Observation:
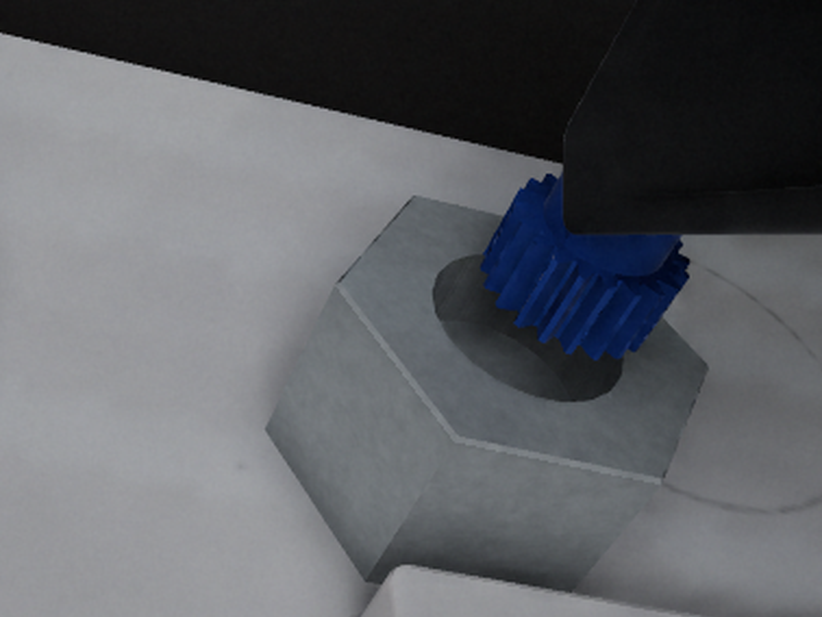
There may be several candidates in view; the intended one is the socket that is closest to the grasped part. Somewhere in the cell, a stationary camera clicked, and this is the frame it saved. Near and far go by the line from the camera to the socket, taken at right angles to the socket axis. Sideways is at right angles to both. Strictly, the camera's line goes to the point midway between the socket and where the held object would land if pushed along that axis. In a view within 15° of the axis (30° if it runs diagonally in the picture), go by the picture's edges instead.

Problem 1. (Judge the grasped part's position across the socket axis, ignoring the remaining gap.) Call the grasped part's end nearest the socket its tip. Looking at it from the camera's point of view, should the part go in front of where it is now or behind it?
front
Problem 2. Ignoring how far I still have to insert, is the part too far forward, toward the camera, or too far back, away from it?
It's too far back.
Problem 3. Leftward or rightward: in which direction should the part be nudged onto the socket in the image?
Leftward
